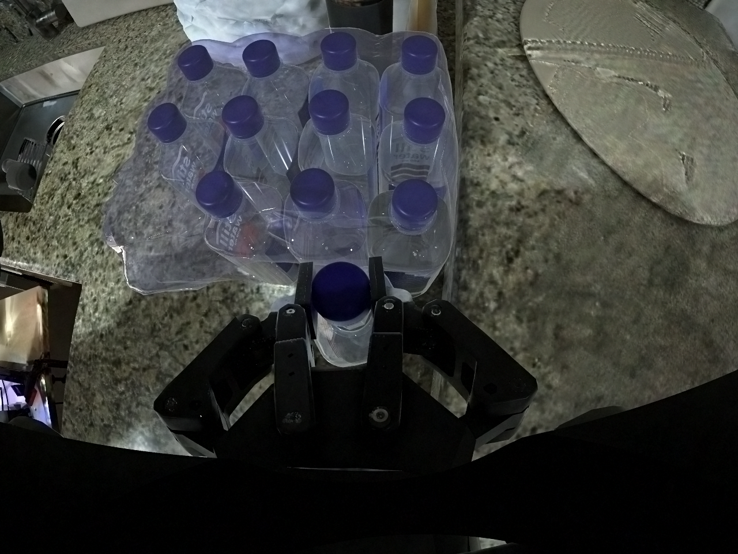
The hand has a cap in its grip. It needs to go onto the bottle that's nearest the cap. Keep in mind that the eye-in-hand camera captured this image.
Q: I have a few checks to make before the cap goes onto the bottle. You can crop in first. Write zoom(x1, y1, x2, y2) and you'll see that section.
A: zoom(290, 240, 400, 350)
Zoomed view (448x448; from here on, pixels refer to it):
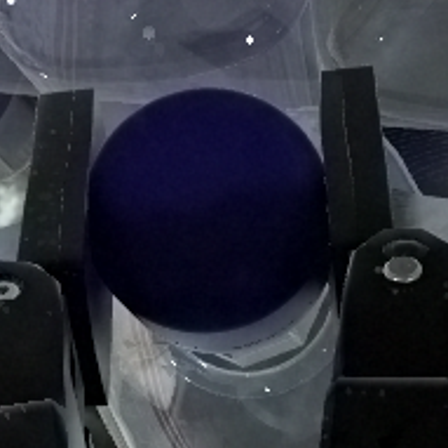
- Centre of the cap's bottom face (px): (221, 239)
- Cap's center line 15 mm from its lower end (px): (207, 212)
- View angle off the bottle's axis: 9°
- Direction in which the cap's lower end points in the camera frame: [0.04, 0.27, 0.96]
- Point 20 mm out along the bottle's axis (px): (222, 249)

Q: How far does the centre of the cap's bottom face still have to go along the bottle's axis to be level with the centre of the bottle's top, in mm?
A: Hard to tell when looking along the axis: about 0 to 21 mm. A side view would help.
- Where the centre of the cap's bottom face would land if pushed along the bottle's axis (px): (230, 253)

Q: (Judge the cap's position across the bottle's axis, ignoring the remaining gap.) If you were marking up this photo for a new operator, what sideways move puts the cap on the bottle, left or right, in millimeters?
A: Right, 0.9 mm

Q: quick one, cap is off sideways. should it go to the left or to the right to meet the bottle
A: to the right

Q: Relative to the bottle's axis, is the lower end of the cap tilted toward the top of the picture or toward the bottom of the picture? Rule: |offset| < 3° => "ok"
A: Down

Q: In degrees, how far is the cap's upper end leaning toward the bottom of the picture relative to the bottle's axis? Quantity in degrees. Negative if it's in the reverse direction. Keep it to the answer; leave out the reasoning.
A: -4

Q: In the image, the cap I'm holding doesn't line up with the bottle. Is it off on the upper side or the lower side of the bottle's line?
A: upper

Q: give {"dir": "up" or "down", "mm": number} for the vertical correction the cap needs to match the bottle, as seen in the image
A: {"dir": "down", "mm": 2.2}
